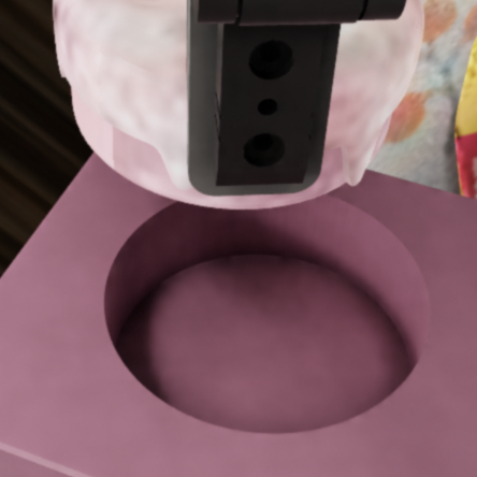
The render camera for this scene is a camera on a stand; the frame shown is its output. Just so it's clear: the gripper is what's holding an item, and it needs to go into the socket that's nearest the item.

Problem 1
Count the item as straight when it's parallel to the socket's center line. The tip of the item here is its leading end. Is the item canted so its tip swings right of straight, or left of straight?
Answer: Left
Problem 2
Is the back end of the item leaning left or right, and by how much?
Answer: Right, 2°
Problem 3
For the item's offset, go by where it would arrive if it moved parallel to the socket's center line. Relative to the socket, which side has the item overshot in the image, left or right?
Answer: Left
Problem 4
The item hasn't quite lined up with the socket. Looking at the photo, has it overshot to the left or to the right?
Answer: It has overshot to the left.
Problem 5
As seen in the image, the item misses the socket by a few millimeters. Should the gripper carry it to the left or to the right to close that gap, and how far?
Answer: To the right, 9 mm
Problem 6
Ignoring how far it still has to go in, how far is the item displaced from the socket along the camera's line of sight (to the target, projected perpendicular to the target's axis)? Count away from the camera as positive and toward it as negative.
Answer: +19 mm
